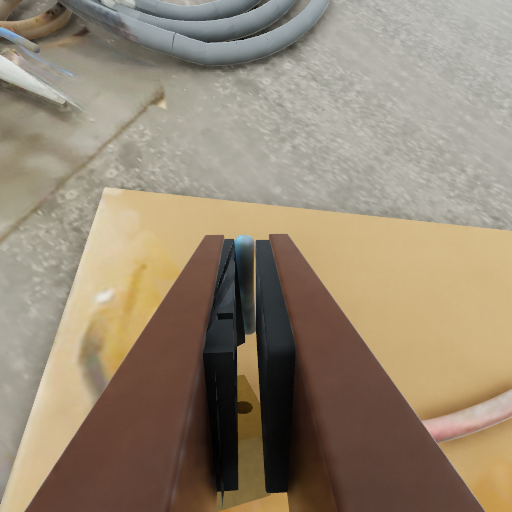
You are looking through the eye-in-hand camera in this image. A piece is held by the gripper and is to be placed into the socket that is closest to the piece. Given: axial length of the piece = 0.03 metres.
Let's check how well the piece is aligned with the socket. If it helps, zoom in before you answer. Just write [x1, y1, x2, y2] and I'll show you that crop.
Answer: [170, 200, 420, 450]
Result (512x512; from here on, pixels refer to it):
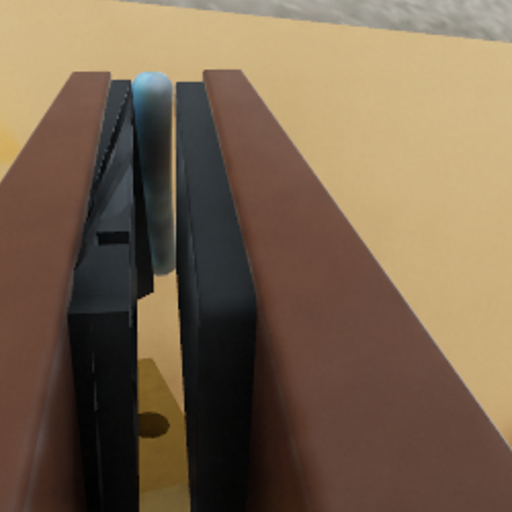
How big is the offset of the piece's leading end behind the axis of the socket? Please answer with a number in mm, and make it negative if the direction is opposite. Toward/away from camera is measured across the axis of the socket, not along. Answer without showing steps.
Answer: -1.8
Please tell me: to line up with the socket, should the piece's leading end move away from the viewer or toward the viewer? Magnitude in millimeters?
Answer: Away, 1.8 mm
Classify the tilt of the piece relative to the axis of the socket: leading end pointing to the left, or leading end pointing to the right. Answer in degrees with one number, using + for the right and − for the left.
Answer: 5.4
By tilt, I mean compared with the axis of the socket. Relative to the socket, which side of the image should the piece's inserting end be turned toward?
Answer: Left
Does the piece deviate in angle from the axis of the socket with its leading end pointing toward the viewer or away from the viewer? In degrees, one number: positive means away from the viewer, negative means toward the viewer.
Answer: 22.4
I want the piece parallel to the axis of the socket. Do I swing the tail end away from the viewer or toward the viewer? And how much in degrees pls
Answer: Away, 22.4°
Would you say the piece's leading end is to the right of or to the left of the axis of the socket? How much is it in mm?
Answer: 0.0 mm
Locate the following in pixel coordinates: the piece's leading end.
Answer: [161, 268]
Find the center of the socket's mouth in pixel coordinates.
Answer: [149, 424]
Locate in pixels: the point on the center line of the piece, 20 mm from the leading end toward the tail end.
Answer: [155, 150]
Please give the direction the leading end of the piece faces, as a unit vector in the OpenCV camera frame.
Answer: [0.02, 0.85, 0.53]
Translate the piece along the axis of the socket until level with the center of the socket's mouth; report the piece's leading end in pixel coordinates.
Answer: [148, 433]
